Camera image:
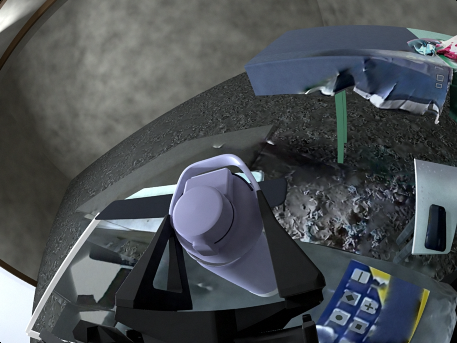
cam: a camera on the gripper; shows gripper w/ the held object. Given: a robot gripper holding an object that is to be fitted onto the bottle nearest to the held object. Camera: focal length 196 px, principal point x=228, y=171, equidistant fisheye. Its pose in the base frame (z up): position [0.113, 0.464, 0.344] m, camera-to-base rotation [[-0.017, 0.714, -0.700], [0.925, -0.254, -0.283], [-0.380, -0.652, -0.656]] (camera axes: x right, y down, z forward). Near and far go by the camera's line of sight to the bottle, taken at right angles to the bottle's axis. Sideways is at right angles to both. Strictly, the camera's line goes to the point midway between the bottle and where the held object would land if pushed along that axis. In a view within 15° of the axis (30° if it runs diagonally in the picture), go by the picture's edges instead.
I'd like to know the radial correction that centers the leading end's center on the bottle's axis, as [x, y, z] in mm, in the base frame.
[0.6, -10.4, 0.0]
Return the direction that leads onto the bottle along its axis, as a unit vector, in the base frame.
[0.00, 0.00, -1.00]
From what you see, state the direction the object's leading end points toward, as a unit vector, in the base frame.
[-0.09, -0.04, -1.00]
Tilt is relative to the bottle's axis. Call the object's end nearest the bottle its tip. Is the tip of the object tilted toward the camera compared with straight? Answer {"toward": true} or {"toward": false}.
{"toward": false}
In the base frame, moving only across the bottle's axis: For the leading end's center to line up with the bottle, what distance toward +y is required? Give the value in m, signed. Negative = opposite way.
-0.010
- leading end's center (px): x=222, y=221
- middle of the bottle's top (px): x=213, y=227
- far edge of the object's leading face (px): x=200, y=198
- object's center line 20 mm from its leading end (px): x=212, y=210
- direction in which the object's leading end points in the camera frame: [0.35, 0.59, 0.73]
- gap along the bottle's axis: 0.006 m
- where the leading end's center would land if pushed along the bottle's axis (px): x=225, y=224
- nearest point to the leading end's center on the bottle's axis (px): x=210, y=224
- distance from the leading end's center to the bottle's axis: 0.010 m
